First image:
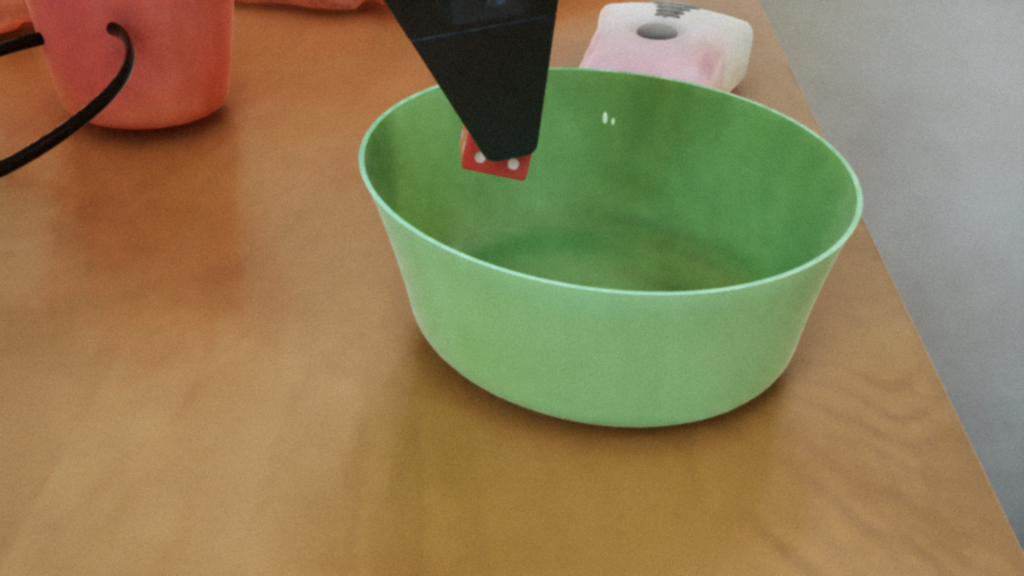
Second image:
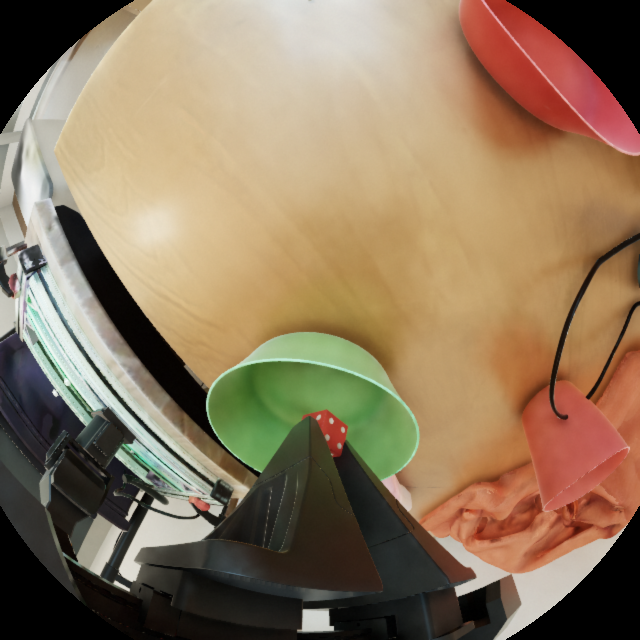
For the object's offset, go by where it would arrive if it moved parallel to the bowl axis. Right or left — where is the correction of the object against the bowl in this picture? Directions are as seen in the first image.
Right
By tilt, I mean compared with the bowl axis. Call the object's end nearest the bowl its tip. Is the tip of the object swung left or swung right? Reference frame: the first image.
It's swung left.
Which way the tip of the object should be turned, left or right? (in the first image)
It should be turned to the right.
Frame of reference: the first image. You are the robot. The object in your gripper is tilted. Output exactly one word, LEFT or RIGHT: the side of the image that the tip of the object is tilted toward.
LEFT
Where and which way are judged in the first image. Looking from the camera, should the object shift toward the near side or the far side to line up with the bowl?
Far side
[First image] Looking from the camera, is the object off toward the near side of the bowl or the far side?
Near side
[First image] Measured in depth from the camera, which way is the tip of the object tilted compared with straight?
Toward the camera
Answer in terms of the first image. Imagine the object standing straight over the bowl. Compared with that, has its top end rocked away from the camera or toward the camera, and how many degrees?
Away from the camera, 5 degrees.
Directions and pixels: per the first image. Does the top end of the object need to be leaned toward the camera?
Yes
